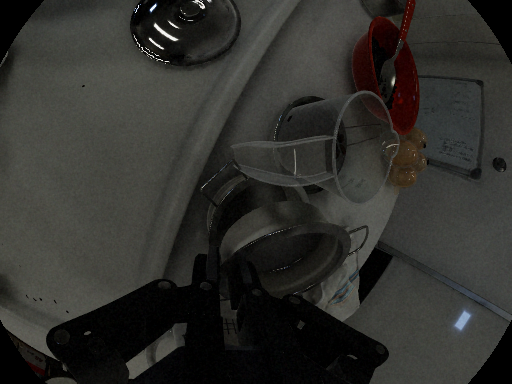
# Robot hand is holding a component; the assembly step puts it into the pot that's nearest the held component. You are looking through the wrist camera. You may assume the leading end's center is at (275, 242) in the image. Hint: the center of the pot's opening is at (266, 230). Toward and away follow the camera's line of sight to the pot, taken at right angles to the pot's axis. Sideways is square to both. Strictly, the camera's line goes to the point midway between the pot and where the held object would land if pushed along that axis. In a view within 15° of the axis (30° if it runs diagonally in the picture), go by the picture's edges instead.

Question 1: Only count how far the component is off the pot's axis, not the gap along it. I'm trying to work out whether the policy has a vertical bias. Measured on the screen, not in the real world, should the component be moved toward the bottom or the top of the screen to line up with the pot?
Top
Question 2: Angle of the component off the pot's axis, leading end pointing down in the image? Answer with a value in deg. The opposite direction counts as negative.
-21
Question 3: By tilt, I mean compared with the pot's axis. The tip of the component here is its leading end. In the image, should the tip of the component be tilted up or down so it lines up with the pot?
down
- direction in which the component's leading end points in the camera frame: [-0.22, -0.58, 0.78]
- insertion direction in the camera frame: [-0.44, -0.27, 0.86]
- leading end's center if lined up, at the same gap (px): (277, 240)
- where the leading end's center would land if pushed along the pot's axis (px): (264, 232)
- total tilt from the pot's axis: 22°
